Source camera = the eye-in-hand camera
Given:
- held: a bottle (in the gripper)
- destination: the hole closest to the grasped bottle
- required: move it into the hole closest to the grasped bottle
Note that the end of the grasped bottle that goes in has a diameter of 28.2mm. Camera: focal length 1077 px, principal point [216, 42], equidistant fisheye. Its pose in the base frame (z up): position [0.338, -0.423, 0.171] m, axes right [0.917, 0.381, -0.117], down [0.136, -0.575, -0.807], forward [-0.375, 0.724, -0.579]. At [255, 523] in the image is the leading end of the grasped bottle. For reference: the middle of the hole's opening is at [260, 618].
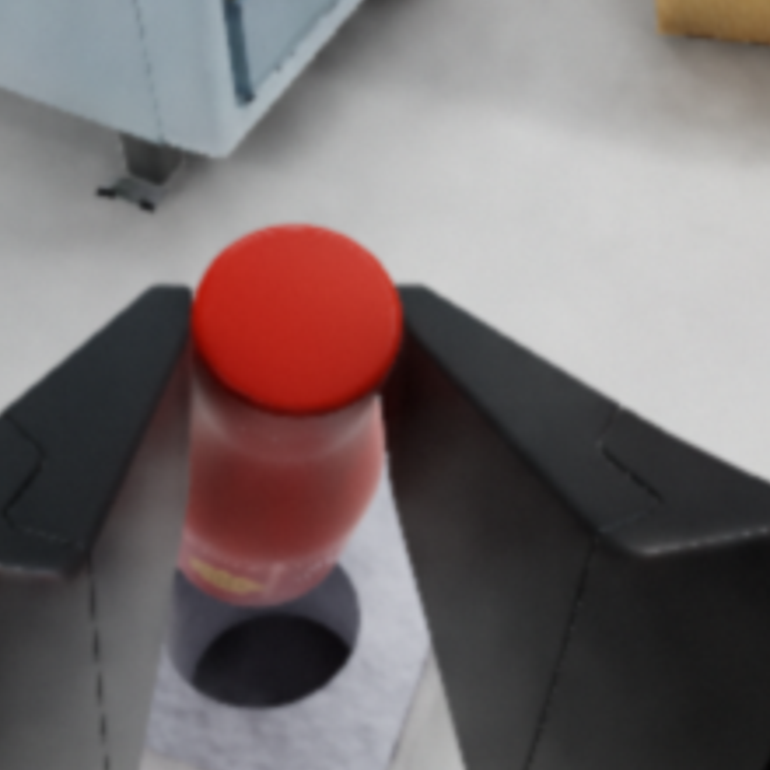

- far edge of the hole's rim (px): [243, 536]
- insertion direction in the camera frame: [0.12, 0.81, 0.58]
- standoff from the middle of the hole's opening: 4.6 mm
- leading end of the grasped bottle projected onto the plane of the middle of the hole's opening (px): [258, 536]
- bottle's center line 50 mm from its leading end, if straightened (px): [218, 326]

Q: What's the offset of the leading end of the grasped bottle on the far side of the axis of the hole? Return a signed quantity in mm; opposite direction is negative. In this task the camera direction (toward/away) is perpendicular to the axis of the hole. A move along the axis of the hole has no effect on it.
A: 14.5

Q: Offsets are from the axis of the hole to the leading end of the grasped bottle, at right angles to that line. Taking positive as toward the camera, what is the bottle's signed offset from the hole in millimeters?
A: -14.5 mm

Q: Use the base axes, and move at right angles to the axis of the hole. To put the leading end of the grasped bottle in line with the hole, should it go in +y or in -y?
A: -y

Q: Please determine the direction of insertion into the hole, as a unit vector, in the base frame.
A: [0.00, 0.00, -1.00]

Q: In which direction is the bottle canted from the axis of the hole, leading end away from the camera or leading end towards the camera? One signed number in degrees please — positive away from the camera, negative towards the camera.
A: 17.1

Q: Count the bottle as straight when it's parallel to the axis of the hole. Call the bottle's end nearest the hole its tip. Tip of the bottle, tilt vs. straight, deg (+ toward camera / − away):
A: -17.1°

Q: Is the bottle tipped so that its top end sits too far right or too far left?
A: right

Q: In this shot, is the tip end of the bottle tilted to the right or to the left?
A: It's tilted to the left.

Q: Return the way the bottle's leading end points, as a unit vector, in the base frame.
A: [-0.22, 0.21, -0.95]

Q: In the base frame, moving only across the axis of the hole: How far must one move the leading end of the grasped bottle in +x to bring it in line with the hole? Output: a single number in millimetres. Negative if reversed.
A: 5.6
